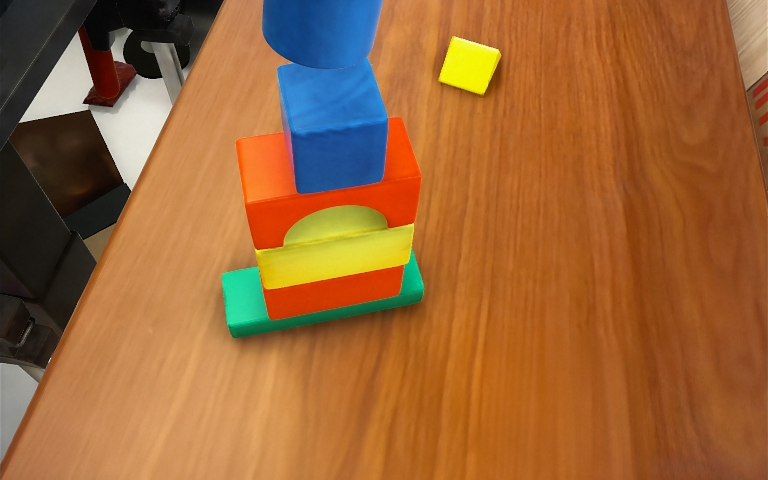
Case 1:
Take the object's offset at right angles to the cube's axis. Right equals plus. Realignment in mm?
3 mm
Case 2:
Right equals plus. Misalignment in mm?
-3 mm
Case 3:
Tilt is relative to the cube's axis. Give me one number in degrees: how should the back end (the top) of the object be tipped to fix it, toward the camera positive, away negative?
+4°
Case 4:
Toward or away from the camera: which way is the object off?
Toward the camera
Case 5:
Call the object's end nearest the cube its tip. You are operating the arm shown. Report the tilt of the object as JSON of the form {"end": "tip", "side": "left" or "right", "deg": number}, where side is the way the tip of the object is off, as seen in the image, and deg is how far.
{"end": "tip", "side": "left", "deg": 8}
